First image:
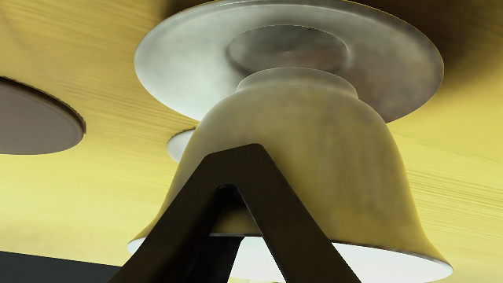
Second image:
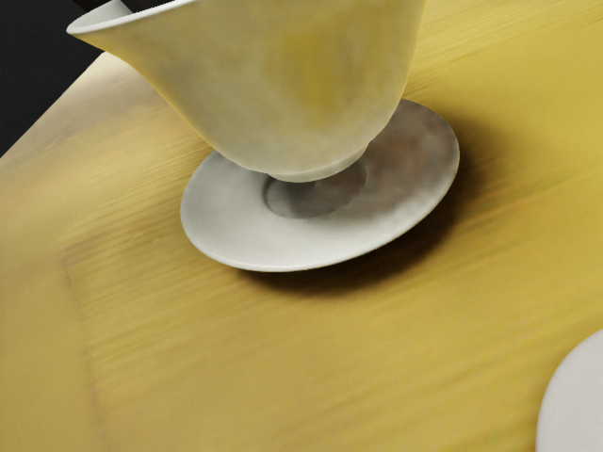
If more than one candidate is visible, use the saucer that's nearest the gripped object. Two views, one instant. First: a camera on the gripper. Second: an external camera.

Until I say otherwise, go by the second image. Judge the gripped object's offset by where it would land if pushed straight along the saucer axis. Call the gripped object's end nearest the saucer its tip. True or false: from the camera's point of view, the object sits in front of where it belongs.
False
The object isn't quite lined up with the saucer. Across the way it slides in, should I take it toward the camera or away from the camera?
toward
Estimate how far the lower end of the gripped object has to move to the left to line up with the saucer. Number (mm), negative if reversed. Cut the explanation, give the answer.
3.0
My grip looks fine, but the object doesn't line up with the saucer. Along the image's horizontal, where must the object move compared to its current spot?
To the left of it.
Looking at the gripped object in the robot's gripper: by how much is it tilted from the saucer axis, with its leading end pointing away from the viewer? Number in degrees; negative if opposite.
1
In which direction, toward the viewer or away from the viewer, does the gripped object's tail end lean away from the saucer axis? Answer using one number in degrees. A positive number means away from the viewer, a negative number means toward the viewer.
-1
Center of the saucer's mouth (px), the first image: (286, 83)
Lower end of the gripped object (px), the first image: (296, 93)
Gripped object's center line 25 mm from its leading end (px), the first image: (291, 171)
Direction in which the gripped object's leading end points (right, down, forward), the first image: [0.08, -0.94, 0.32]
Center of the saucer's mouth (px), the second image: (308, 159)
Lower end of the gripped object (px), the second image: (314, 147)
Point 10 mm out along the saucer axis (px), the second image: (300, 132)
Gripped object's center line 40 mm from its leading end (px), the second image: (276, 10)
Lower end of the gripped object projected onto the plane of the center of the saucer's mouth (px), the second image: (316, 154)
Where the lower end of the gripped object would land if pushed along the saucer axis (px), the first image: (296, 85)
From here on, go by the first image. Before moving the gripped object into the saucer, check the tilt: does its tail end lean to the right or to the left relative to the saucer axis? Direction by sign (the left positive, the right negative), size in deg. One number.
1
